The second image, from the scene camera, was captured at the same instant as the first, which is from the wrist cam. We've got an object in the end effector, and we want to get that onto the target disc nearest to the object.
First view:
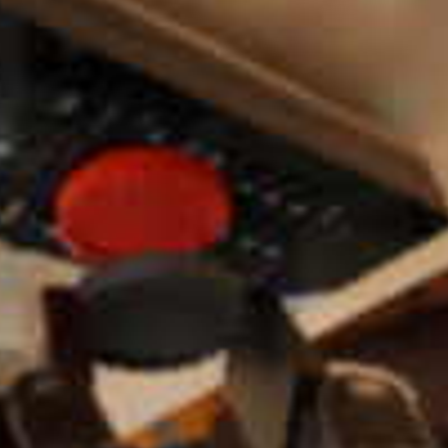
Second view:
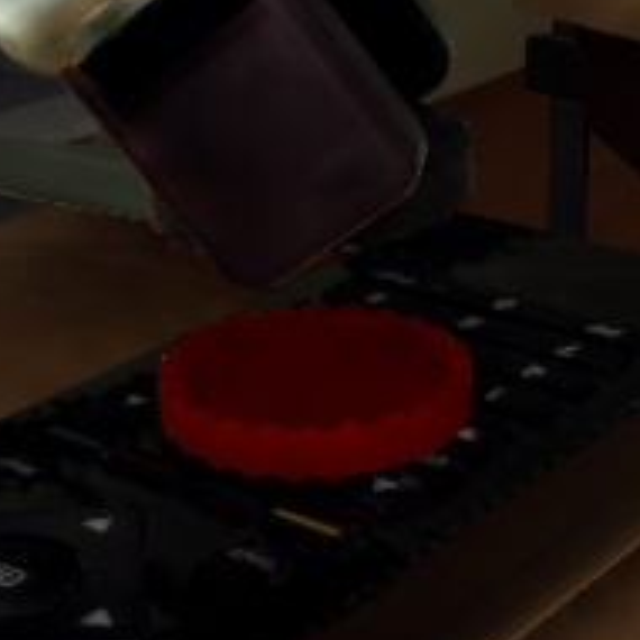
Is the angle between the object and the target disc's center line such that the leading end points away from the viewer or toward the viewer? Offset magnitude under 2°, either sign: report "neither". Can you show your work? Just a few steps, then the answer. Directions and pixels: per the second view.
If it were straight, the object would be seen about 72° from end-on
It's seen about 71° from end-on
Its back end leans 72 - 71 = 1° toward the viewer, so its leading end points away from the viewer
Answer: neither
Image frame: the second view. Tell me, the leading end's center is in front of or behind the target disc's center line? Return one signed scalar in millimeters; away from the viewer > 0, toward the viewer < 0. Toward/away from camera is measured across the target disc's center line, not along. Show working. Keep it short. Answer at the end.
The second view: leading end at [312, 203], target disc at [314, 359]
The first view: leading end at [153, 301], target disc at [143, 224]
Let g be the gap along the axis, d the offset away from the second view's camera, and s the offset to the right in the second view
s ≈ 0.2 mm
In the second view it looks 15.9 mm out along the axis: 0.92 g + 0.4 d = 15.9
In the first view it looks 0.3 mm across the axis (right is positive): 1.0 d - 0.05 s = 0.3
Solving: g = 17.1 mm, d = 0.3 mm
Answer: +0.3
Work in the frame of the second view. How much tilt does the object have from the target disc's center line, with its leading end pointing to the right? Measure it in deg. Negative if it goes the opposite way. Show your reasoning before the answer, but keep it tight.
Leading end at [312, 203]
10 mm back along its center line: [302, 107]
If it were straight, that would be at [309, 106]
The difference has a component of 7.2 px to the left
At about 10.09 px/mm, that's 7.2 / 10.09 = 0.7 mm
Its back end leans asin(0.7 / 10) = 4° that way, so its leading end points to the right
Answer: +4
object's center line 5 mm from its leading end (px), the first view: [156, 324]
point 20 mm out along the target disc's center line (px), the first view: [153, 314]
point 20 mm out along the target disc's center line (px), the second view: [308, 177]
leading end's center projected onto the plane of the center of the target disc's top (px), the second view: [316, 358]
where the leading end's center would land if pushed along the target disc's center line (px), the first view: [144, 225]
